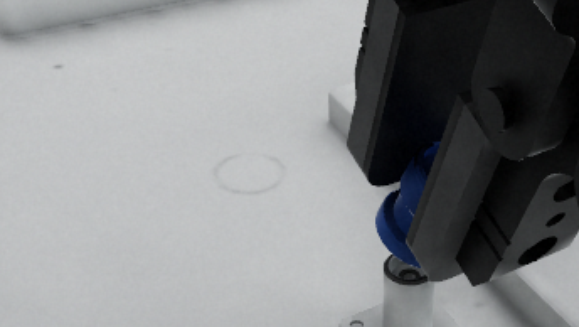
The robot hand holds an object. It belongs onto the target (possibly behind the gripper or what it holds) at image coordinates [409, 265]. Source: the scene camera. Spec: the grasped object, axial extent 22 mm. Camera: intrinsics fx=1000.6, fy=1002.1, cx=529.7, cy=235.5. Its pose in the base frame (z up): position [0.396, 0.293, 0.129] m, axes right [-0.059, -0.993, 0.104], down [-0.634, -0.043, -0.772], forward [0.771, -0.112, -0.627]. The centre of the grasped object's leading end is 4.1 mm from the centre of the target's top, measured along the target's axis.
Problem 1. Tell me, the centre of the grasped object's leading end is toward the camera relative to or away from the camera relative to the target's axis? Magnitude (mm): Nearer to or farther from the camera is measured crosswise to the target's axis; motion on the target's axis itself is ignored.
3.0 mm away
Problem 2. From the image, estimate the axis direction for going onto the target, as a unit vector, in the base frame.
[0.00, 0.00, -1.00]
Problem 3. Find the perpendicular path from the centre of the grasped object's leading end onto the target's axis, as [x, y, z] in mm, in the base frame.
[-3.0, 0.9, 0.0]
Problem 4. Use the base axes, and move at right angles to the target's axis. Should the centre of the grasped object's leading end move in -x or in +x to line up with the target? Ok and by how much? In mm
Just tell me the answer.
3.0 mm -x
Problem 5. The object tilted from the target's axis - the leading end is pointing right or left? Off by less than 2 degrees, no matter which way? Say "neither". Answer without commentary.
left
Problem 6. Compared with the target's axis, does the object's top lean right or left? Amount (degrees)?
21 degrees right
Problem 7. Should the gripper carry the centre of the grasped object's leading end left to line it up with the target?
yes
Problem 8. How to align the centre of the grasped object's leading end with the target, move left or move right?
left
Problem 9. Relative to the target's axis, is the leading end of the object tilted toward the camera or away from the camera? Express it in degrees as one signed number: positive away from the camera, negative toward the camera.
10
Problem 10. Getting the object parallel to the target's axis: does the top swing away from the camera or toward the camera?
away
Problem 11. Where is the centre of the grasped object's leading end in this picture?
[416, 233]
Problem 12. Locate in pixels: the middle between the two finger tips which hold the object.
[454, 172]
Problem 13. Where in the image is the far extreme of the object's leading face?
[420, 201]
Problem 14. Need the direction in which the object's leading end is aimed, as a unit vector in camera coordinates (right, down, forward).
[-0.47, 0.60, 0.65]
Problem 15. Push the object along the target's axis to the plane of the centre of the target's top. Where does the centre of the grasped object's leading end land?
[416, 253]
